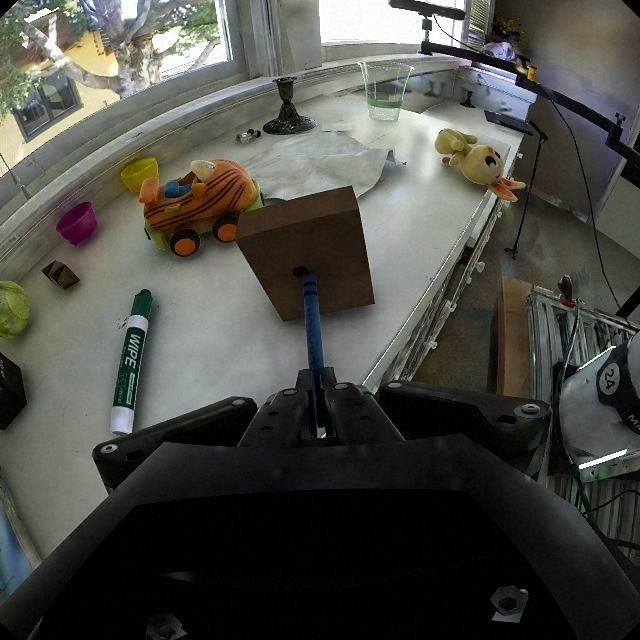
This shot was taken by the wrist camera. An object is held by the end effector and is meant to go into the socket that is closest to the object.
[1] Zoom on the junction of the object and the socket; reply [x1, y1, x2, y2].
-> [240, 240, 340, 340]
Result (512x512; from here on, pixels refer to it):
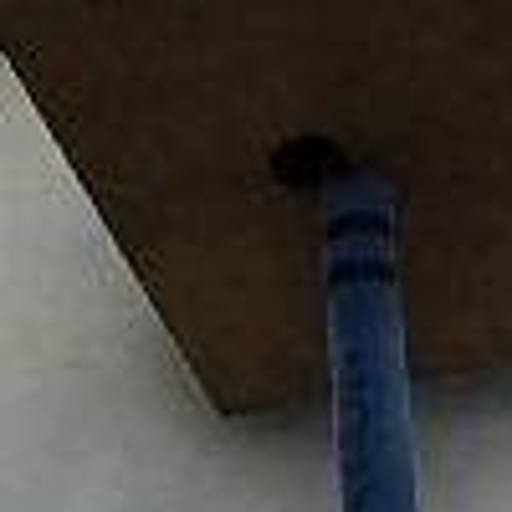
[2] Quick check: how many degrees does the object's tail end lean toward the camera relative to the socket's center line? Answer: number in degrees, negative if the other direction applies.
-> -12
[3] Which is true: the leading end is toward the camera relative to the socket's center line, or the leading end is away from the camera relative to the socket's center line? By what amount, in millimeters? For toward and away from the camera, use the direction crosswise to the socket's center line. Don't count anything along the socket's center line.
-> away, 1.1 mm
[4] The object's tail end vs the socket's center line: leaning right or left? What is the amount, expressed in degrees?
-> right, 1 degree
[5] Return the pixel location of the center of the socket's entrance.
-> (309, 163)
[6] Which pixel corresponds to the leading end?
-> (354, 182)
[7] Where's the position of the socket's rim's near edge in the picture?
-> (307, 135)
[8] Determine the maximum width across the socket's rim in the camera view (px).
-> 80 px
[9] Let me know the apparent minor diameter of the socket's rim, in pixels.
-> 55 px
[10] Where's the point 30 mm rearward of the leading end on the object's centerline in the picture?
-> (373, 427)
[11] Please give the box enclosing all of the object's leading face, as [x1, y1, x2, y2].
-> [321, 165, 386, 199]
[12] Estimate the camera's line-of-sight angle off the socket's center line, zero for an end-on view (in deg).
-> 46 degrees
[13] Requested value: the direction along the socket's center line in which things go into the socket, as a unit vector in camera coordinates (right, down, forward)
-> [-0.07, -0.82, 0.57]
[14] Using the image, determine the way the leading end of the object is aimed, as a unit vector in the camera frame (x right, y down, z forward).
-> [-0.08, -0.92, 0.38]
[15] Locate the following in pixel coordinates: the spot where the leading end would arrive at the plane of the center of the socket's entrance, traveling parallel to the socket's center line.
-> (353, 167)
